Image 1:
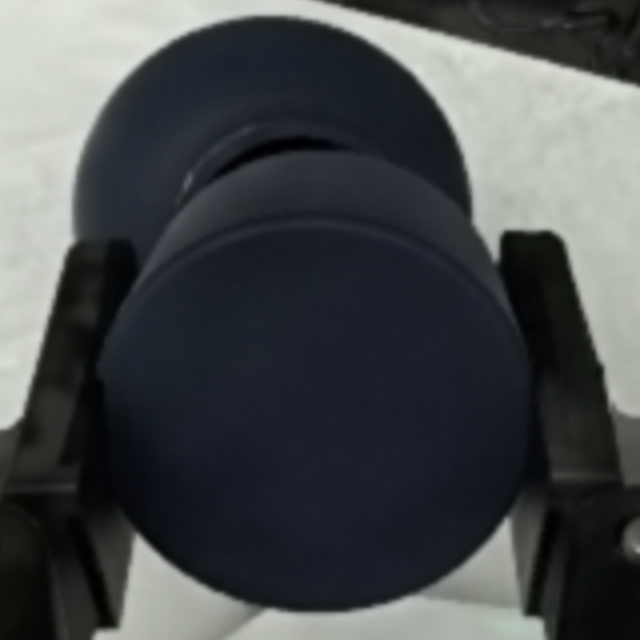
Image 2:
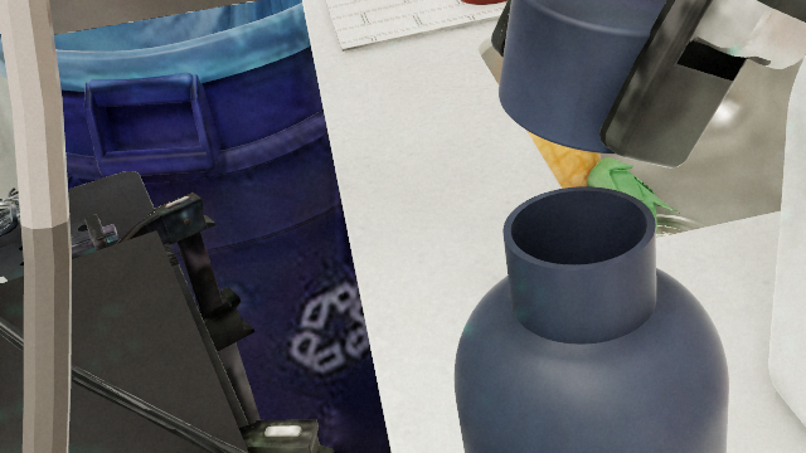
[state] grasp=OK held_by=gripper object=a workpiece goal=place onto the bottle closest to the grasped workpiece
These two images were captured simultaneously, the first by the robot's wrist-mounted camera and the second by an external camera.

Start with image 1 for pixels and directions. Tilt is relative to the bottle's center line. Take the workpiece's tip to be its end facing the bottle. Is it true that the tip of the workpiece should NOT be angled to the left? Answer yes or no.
no
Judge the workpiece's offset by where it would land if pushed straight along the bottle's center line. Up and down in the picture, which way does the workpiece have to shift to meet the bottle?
Up
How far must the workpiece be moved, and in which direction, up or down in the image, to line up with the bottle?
5.1 mm up
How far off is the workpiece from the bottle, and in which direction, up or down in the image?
5.1 mm down
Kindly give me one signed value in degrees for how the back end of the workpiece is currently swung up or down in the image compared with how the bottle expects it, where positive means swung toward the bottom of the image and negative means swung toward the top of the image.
+10°
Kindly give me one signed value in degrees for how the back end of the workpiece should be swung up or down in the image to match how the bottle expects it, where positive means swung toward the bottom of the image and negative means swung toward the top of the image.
-10°
